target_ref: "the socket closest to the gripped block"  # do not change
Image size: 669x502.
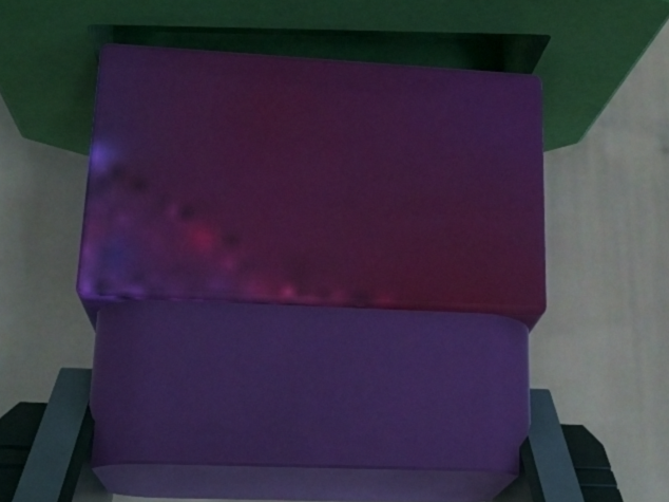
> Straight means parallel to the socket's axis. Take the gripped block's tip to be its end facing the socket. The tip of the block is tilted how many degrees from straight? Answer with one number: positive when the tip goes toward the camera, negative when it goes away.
-5°

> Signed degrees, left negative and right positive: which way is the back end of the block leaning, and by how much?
-3°
